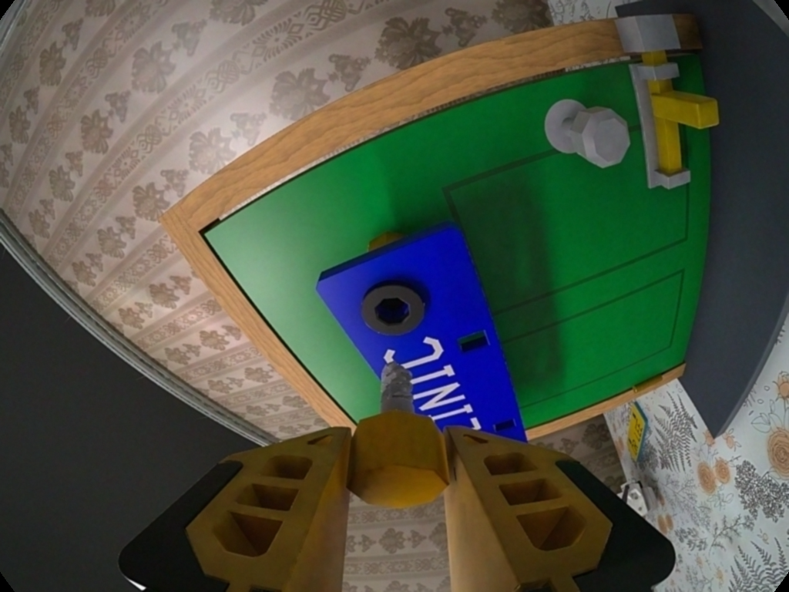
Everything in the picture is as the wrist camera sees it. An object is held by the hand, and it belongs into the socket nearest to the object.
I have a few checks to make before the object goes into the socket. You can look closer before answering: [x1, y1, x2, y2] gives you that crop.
[240, 240, 490, 490]
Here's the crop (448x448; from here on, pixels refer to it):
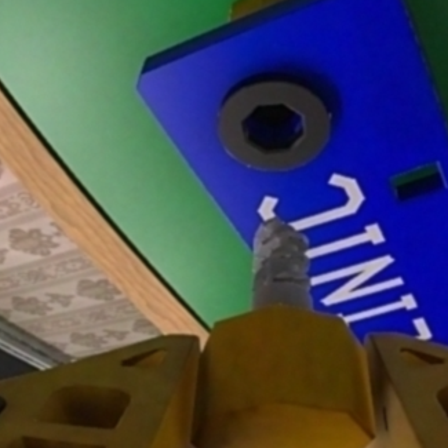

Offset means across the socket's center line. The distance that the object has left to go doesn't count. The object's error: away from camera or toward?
Away from the camera.

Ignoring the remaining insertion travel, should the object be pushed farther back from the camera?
No.

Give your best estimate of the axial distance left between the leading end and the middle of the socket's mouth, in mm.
22 mm

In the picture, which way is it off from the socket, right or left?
right

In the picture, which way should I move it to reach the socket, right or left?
left

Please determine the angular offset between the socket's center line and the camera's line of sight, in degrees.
38°

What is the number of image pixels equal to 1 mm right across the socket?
4.8

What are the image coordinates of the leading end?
(280, 233)

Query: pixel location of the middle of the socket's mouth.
(273, 129)

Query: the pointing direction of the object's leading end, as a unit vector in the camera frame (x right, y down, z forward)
[0.00, -0.50, 0.87]

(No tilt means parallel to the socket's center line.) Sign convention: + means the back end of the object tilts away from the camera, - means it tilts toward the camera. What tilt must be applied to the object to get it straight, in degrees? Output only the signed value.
+5

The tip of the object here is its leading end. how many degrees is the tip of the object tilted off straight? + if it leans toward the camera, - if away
-5°

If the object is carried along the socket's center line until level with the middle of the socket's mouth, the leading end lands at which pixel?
(280, 158)

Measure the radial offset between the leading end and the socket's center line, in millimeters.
8 mm

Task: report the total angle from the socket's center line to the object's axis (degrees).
5°
